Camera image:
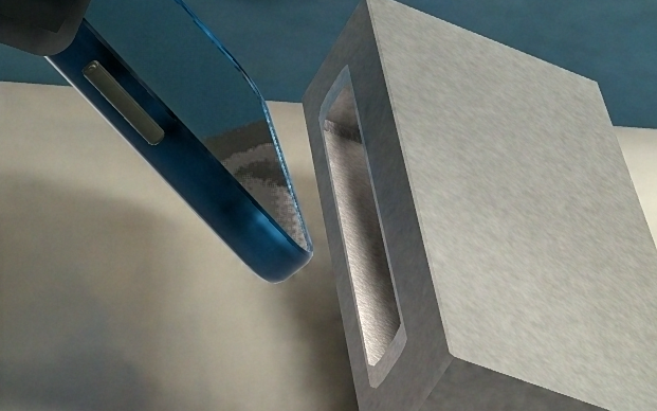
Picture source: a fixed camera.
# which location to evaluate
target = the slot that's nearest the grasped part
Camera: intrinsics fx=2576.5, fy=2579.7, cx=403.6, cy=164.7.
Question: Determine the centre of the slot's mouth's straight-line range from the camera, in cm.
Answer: 47.7 cm
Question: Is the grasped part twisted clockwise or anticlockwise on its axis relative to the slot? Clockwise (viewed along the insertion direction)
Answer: anticlockwise
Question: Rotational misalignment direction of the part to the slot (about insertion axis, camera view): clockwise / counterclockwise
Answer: counterclockwise
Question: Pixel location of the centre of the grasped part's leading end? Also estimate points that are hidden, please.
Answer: (273, 190)
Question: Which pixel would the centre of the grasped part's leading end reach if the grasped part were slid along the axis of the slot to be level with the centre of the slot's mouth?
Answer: (349, 218)
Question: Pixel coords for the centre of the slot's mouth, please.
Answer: (358, 217)
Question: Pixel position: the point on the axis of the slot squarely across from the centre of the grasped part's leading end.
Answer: (282, 189)
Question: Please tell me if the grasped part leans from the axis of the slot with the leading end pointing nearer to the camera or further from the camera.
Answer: further
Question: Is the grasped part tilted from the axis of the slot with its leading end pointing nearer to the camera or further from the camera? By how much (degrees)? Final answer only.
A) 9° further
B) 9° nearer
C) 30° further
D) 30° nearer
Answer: A
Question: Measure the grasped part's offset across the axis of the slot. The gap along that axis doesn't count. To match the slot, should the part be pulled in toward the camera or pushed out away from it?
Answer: Pulled in
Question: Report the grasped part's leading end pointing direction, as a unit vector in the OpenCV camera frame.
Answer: [0.59, 0.66, 0.47]
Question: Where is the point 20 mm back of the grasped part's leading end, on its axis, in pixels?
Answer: (206, 117)
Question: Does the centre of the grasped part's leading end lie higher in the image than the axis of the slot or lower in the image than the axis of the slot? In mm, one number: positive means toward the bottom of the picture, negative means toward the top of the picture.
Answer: +0.7
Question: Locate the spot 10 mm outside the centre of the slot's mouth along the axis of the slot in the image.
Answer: (311, 200)
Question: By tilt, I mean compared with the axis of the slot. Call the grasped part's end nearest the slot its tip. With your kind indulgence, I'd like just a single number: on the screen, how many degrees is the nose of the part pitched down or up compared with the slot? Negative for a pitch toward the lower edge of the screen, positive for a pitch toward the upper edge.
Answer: -24°
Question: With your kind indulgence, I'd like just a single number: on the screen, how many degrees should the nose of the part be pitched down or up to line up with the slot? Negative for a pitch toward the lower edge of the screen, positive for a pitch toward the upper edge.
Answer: +24°
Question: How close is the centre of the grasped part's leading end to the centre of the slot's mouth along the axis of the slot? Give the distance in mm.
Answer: 15.9 mm
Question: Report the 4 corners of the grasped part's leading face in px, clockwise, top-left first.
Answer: (232, 126), (267, 99), (321, 262), (281, 293)
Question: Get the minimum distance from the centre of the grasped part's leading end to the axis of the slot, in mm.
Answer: 4.4
